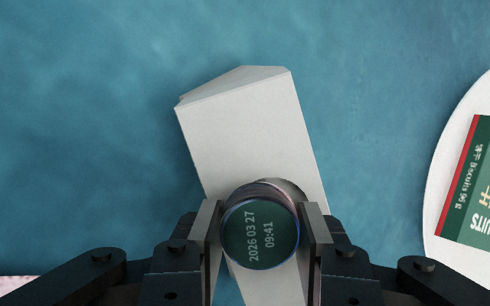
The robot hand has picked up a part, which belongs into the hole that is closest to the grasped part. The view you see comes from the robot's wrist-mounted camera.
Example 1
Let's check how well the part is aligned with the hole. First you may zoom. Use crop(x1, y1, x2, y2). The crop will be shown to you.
crop(160, 126, 340, 306)
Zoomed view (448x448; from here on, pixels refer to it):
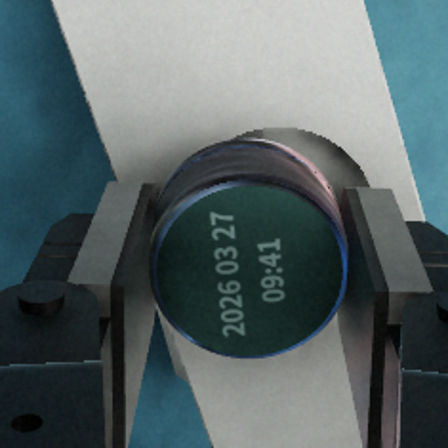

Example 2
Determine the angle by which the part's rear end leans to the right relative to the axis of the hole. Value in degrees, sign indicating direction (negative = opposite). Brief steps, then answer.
Leading end at (246, 226)
10 mm back along its center line: (248, 255)
If it were straight, that would be at (248, 254)
The difference has a component of 0.2 px to the left
At about 6.98 px/mm, that's 0.2 / 6.98 = 0.0 mm
Its rear end leans asin(0.0 / 10) = 0° that way
Answer: 0

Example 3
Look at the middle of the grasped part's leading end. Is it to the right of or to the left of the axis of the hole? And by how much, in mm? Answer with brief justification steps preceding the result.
Leading end at (246, 226), hole at (277, 220)
Gap along the axis ≈ 1.2 mm
Pushed straight in, it lands at (246, 223)
Its miss has a component of 31.9 px to the left
Scale that way ≈ 6.52 px/mm
Offset = 31.9 / 6.52 = 4.9 mm
Answer: left, 4.9 mm
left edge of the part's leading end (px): (153, 236)
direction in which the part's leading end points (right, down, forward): [0.00, -0.27, 0.96]
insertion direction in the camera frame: [0.00, -0.26, 0.97]
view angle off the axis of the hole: 24 degrees
